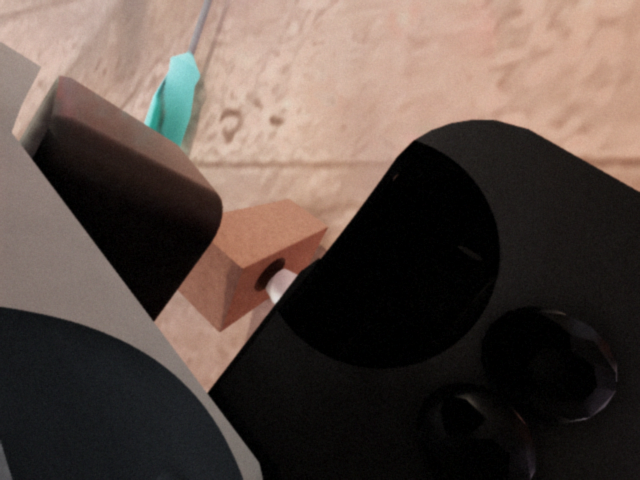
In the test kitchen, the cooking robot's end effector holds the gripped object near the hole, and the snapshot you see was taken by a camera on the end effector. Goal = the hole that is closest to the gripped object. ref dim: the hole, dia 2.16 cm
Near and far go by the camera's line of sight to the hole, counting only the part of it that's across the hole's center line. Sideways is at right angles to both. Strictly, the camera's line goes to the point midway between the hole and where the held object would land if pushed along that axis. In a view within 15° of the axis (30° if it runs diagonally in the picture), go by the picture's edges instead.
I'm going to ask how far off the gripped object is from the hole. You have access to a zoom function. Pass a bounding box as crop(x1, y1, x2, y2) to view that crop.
crop(210, 210, 310, 310)
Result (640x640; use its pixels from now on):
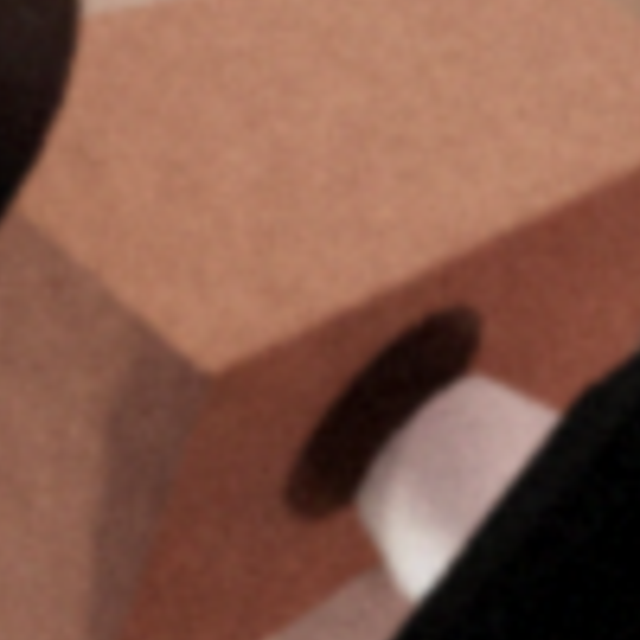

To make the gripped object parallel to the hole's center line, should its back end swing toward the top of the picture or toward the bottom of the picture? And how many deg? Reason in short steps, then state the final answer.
Leading end at [424, 445]
10 mm back along its center line: [516, 530]
If it were straight, that would be at [519, 526]
The difference has a component of 5.8 px toward the bottom of the picture
At about 13.55 px/mm, that's 5.8 / 13.55 = 0.4 mm
Its back end leans asin(0.4 / 10) = 2° that way, so its leading end points toward the top of the picture
Answer: Up, 2 degrees
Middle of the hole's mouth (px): [387, 414]
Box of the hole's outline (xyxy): [283, 305, 480, 523]
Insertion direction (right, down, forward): [-0.78, -0.57, 0.27]
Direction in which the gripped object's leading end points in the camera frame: [-0.75, -0.60, 0.28]
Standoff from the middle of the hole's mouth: 4.0 mm
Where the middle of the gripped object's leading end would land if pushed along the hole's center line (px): [387, 413]
